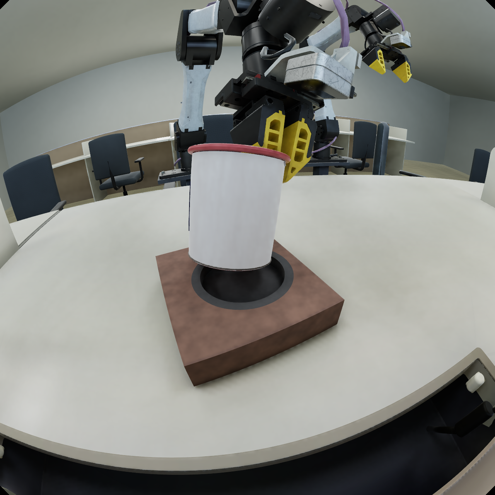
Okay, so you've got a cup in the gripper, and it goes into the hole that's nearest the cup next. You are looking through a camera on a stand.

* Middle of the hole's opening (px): (242, 272)
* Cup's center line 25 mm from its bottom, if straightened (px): (227, 233)
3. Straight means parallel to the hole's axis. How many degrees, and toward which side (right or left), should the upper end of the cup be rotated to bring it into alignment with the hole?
9° to the left
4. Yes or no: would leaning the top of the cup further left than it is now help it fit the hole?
yes
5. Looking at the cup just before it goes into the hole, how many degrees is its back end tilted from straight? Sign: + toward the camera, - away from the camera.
-15°
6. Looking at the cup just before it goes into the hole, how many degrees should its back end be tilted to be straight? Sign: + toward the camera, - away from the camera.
+15°
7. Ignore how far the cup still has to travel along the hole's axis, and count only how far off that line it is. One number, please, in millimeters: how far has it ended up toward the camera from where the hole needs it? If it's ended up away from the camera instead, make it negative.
-11.3 mm
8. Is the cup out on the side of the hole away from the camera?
Yes
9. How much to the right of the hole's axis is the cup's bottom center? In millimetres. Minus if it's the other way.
-10.6
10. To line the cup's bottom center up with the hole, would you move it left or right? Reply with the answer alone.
Right
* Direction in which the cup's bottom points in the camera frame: [-0.10, 0.96, 0.27]
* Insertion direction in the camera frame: [0.04, 0.86, 0.52]
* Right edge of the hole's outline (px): (283, 269)
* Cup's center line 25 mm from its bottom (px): (231, 231)
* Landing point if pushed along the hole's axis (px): (230, 266)
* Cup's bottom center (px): (229, 256)
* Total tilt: 17°
